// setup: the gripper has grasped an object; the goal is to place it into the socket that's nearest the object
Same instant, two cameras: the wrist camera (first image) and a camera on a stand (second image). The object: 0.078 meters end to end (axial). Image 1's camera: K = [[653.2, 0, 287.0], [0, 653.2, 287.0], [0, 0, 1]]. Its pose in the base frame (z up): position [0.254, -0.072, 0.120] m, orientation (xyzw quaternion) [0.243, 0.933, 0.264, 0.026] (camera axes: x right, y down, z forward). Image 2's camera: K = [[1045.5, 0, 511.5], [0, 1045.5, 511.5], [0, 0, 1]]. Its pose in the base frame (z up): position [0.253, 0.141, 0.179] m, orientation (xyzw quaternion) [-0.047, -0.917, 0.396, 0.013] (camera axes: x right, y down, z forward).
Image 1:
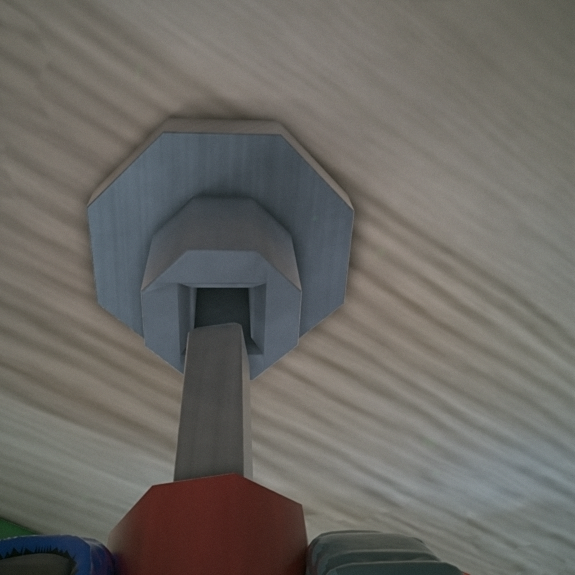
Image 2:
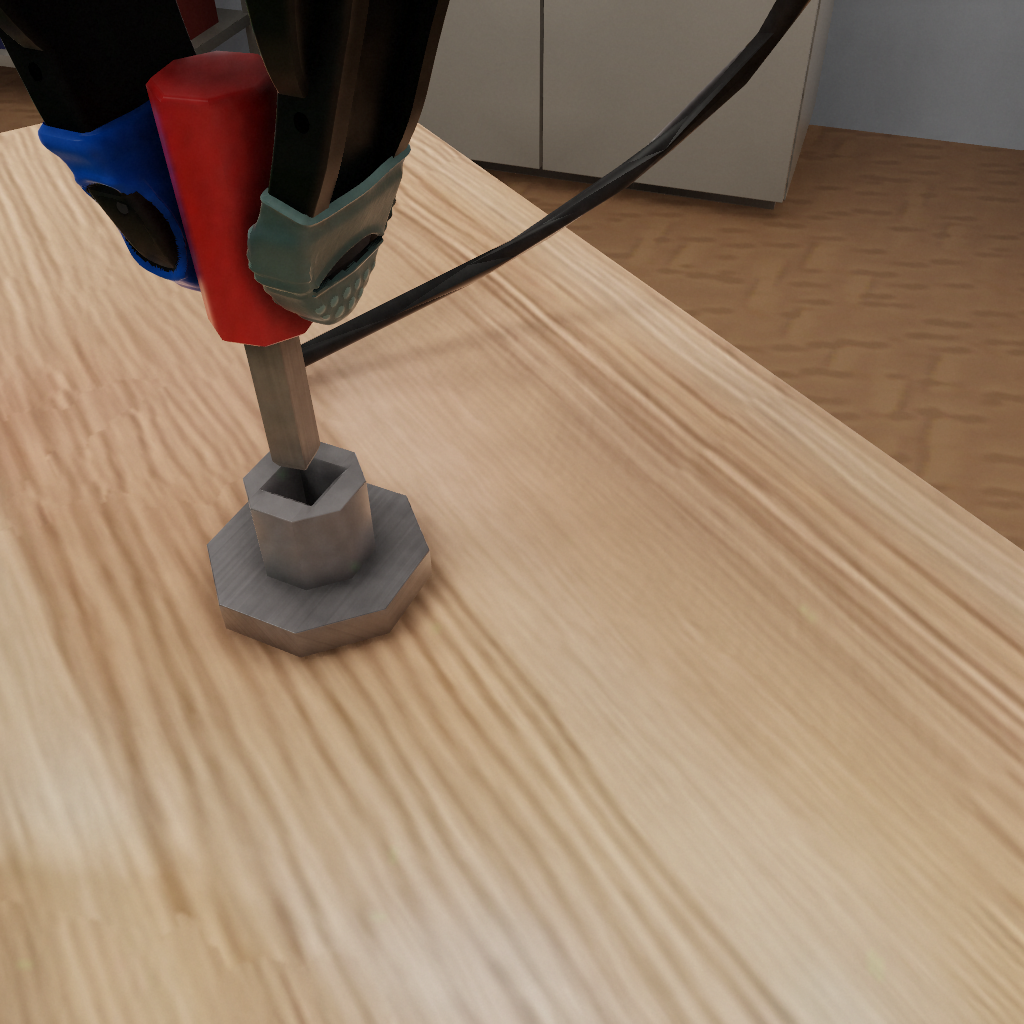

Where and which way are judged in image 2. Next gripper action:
Twist the object 10 deg clockwise, as seen from its rear end. Then guide it straight in.
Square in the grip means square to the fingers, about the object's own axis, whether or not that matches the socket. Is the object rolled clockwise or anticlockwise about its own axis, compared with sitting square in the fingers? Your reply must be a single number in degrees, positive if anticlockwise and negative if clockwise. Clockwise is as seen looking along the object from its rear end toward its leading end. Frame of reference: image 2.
10
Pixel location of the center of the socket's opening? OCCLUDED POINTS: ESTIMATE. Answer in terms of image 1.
[222, 319]
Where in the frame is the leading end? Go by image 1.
[219, 340]
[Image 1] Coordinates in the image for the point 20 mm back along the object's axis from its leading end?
[216, 438]
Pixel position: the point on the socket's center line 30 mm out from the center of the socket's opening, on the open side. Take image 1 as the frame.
[220, 464]
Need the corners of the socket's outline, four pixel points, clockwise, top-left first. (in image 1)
[181, 285], [262, 286], [260, 351], [183, 352]
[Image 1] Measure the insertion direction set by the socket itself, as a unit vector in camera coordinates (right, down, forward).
[-0.08, -0.51, 0.86]
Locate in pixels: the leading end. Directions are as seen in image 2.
[298, 459]
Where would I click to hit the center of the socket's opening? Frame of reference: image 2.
[304, 478]
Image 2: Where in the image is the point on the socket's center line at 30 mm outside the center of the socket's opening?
[280, 359]
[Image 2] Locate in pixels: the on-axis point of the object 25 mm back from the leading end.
[275, 358]
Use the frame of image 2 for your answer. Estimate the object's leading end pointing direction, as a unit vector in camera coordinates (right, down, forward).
[0.03, 0.72, 0.69]
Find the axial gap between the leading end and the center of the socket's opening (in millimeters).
5
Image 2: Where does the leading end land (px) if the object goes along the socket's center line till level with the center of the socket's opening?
[302, 478]
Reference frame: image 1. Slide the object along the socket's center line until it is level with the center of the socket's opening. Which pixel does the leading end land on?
[219, 320]
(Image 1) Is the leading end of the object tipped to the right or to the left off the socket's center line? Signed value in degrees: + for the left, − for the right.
0
